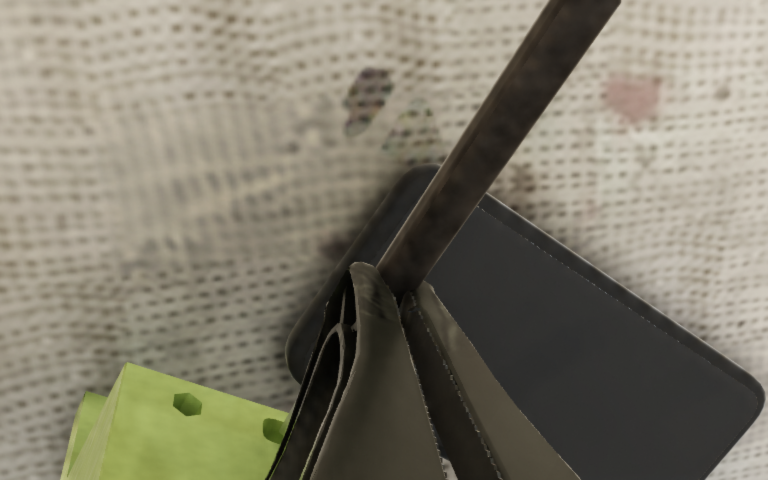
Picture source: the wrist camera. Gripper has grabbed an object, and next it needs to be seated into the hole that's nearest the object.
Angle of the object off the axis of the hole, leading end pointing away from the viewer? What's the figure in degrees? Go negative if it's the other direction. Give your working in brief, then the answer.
Leading end at (291, 433)
50 mm back along its center line: (393, 282)
If it were straight, that would be at (409, 255)
The difference has a component of 25.2 px toward the viewer
At about 2.37 px/mm, that's 25.2 / 2.37 = 10.6 mm
Its tail end leans asin(10.6 / 50) = 12° that way, so its leading end points away from the viewer
=> 12
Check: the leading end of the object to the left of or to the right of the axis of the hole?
right
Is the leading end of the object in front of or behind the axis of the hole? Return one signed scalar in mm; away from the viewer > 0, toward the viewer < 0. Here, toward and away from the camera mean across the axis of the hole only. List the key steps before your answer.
Leading end at (291, 433), hole at (280, 432)
Gap along the axis ≈ 3.2 mm
Pushed straight in, it lands at (284, 443)
Its miss has a component of 6.9 px toward the viewer
Scale that way ≈ 3.08 px/mm
Offset = 6.9 / 3.08 = 2.2 mm
=> -2.2
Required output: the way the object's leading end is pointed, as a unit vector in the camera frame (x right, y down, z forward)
[-0.43, 0.68, 0.60]
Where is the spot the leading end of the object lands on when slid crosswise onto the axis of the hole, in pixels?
(287, 422)
